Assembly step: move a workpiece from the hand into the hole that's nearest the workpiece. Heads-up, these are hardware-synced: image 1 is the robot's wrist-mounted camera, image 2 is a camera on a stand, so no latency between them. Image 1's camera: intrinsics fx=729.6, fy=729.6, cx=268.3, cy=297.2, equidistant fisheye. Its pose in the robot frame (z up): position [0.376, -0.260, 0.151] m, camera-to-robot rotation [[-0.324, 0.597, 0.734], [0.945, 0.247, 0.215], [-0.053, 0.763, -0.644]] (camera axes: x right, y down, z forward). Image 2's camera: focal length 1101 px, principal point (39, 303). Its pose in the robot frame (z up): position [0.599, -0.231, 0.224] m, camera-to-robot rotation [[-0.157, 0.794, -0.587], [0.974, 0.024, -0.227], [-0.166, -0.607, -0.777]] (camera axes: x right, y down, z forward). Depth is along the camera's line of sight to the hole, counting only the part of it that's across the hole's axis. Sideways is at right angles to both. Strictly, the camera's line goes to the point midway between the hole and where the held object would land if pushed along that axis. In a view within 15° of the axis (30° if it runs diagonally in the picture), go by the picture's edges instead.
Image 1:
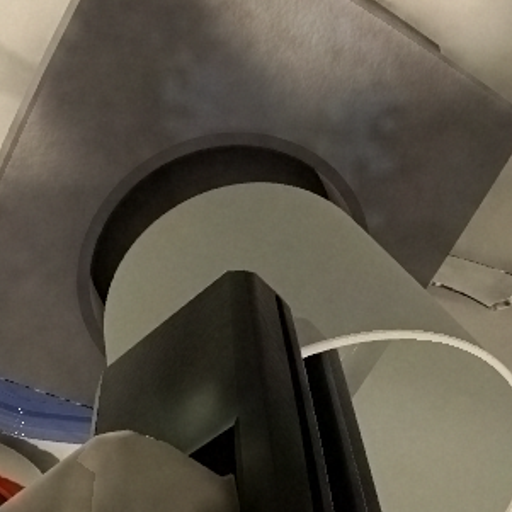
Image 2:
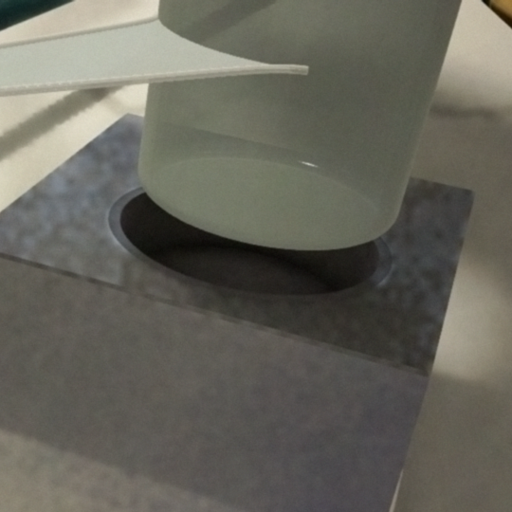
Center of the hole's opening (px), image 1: (229, 279)
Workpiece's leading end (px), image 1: (243, 311)
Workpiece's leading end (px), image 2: (263, 199)
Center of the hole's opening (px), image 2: (248, 233)
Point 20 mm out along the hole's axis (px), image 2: (269, 128)
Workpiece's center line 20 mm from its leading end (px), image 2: (286, 89)
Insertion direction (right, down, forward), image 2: [-0.09, 0.87, 0.48]
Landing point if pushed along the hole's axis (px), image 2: (255, 238)
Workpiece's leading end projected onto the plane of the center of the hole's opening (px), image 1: (233, 289)
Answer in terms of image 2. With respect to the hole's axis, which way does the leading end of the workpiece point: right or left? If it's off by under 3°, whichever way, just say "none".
none
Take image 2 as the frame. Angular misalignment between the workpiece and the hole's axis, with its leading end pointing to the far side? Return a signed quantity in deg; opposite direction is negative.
-0.4
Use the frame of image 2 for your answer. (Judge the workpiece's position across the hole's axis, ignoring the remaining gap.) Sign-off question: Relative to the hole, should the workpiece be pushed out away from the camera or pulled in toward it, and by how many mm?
Out away from the camera, 1.7 mm
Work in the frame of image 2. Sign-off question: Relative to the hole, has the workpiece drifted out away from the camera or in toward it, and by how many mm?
In toward the camera, 1.7 mm
